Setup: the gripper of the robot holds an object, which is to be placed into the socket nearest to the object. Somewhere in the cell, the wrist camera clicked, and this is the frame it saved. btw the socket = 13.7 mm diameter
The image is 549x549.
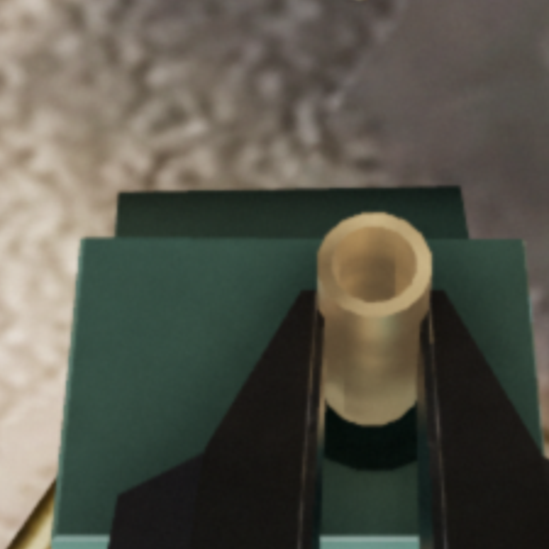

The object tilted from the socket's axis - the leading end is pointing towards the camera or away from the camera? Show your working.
Leading end at [371, 377]
20 mm back along its center line: [374, 268]
If it were straight, that would be at [380, 233]
The difference has a component of 33.4 px towards the camera
At about 11.2 px/mm, that's 33.4 / 11.2 = 3.0 mm
Its back end leans asin(3.0 / 20) = 9° that way, so its leading end points away from the camera
Final answer: away
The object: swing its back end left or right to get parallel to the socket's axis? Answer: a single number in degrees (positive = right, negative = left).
1
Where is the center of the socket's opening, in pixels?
[372, 396]
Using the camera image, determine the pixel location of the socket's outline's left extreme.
[288, 389]
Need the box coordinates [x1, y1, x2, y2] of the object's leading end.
[320, 331, 421, 425]
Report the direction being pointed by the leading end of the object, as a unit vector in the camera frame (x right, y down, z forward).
[0.00, 0.54, 0.84]
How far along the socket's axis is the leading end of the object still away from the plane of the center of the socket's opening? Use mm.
2.7 mm
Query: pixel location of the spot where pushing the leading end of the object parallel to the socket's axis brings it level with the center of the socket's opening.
[369, 394]
